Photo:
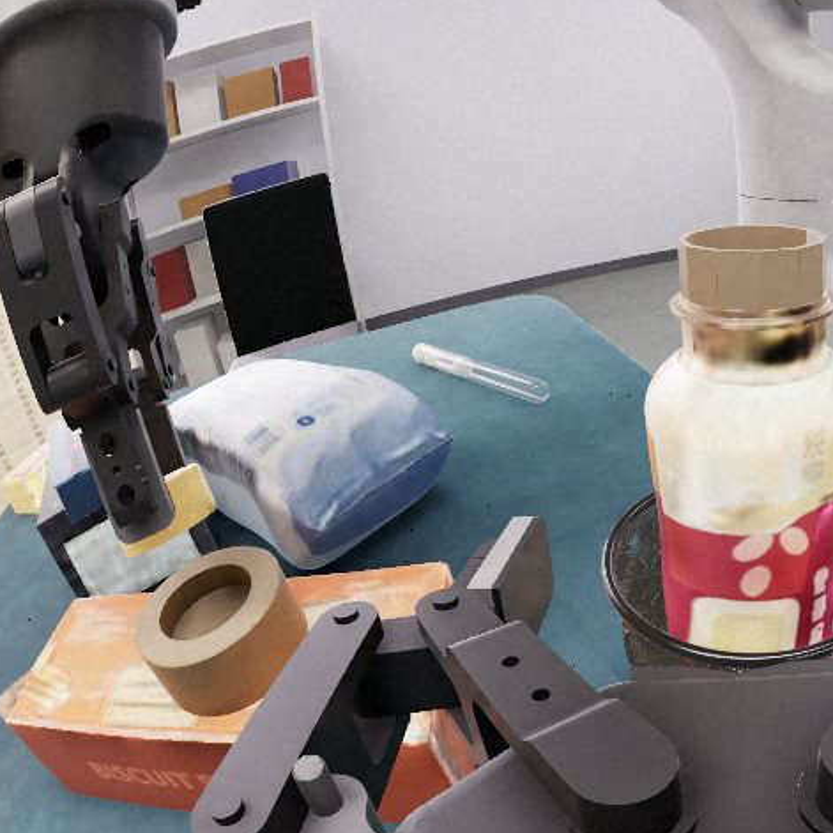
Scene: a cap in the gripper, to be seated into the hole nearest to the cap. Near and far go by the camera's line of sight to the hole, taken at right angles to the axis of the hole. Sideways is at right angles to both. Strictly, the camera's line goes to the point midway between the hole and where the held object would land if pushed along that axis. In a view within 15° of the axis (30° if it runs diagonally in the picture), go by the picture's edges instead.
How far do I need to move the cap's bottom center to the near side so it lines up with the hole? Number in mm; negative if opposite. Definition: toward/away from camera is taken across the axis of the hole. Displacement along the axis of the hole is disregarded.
4.7

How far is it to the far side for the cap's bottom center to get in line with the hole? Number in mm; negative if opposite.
-4.7

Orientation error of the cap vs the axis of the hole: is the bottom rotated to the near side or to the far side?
near side

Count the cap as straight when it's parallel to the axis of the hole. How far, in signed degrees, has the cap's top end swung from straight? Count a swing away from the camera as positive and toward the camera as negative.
+16°

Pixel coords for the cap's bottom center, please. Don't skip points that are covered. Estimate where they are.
(171, 530)

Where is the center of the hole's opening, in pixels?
(204, 600)

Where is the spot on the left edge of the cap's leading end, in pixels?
(126, 556)

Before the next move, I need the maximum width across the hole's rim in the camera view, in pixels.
105 px

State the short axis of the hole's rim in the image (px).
57 px

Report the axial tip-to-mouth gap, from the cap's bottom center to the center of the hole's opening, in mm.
27.9 mm

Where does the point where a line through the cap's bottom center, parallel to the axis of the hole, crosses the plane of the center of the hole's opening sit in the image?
(204, 592)
